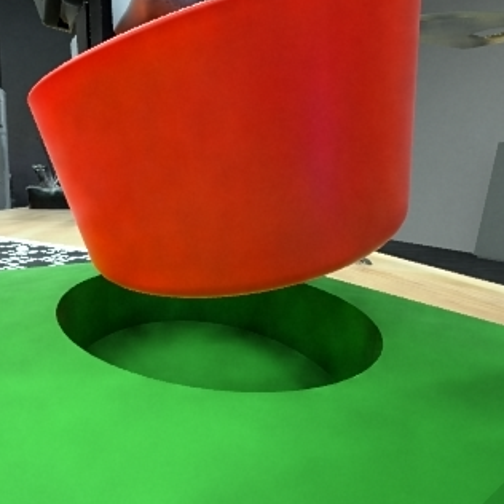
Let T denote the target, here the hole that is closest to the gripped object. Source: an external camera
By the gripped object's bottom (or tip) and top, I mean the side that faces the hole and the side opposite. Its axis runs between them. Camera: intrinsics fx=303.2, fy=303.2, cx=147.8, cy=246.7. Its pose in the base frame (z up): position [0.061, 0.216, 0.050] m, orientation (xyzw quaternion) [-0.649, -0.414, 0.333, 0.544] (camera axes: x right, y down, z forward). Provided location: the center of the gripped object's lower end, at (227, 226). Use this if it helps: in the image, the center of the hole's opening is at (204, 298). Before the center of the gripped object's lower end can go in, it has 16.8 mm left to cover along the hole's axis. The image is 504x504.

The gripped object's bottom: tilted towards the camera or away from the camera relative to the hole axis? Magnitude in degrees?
14° away
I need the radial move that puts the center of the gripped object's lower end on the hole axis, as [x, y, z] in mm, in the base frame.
[-0.9, -4.4, 0.0]
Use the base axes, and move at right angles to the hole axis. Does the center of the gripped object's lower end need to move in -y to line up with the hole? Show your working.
Move right ≈ -4.0 mm, along [0.63, 0.78, 0.00]
Move away from the camera ≈ -2.0 mm, along [-0.78, 0.63, 0.00]
y: -4.0 × 0.78 + -2.0 × 0.63 = -4.4 mm
Answer: yes
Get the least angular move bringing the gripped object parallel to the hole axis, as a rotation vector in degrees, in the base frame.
[-19, -3, 0]
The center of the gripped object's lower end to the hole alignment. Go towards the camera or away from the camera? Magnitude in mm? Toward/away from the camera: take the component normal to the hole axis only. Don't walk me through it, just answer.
2.0 mm towards
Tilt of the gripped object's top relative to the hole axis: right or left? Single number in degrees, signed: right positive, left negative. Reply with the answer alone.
-13
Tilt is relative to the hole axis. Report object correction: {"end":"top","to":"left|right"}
{"end":"top","to":"right"}
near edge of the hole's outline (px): (191, 387)
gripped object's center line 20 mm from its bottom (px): (211, 134)
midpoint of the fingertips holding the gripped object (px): (130, 155)
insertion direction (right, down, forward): [-0.02, 0.98, 0.19]
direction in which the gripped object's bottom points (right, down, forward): [0.25, 0.90, 0.36]
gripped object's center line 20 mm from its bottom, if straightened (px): (233, 133)
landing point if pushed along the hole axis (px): (222, 297)
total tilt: 19°
